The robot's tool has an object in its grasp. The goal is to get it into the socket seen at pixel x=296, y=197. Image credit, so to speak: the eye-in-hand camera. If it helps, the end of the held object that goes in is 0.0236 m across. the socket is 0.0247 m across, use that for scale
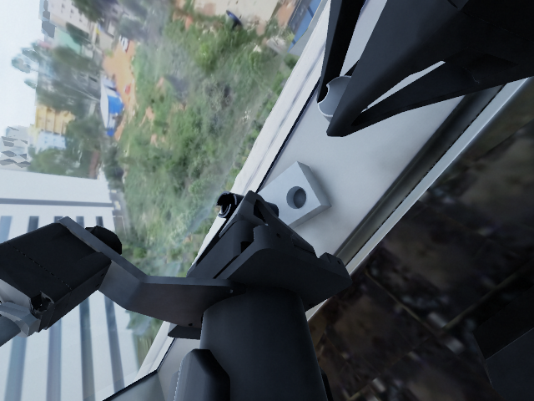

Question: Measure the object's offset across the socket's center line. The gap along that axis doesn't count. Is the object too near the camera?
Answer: No
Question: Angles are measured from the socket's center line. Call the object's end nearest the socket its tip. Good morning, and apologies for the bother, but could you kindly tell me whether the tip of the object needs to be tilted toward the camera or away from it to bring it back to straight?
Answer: Away
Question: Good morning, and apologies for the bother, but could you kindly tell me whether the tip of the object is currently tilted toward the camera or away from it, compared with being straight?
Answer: Toward
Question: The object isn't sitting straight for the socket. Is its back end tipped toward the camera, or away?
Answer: Away
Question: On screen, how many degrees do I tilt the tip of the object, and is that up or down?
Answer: 7°, up
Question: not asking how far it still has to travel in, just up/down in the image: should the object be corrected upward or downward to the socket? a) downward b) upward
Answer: b
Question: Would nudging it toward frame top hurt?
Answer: No
